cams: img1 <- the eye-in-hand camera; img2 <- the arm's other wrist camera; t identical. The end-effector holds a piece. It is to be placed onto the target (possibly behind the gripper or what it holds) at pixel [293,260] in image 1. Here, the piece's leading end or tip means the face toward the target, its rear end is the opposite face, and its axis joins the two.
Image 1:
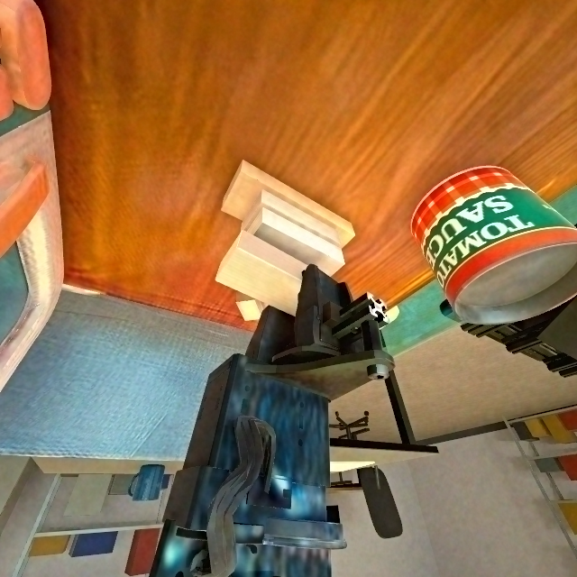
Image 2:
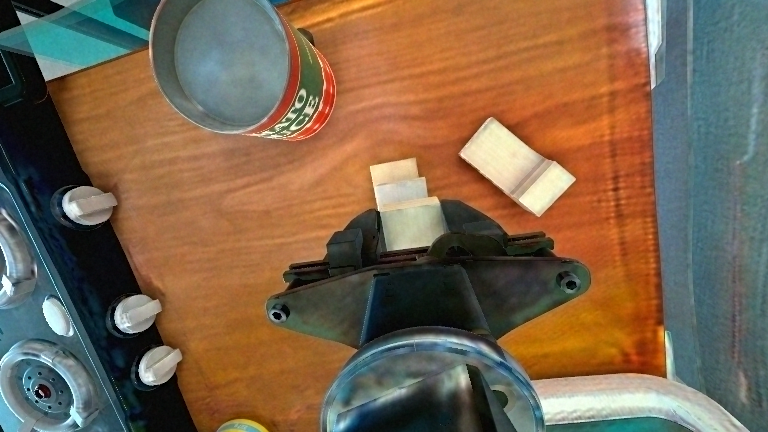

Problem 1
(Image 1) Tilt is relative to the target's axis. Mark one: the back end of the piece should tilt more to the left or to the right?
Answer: right

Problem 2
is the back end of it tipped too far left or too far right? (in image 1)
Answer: left

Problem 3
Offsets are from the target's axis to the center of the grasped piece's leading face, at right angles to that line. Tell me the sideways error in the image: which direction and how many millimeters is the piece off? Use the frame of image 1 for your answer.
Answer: Left, 9.9 mm

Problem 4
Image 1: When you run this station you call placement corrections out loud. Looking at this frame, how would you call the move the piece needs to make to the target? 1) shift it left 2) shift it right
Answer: 2

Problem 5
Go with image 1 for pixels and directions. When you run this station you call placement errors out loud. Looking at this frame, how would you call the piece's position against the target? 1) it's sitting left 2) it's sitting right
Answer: 1

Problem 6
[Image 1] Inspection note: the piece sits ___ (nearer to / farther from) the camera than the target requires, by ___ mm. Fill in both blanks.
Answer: Nearer to, 1.5 mm

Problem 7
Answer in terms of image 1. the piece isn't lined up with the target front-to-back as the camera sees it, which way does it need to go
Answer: back, away from the camera
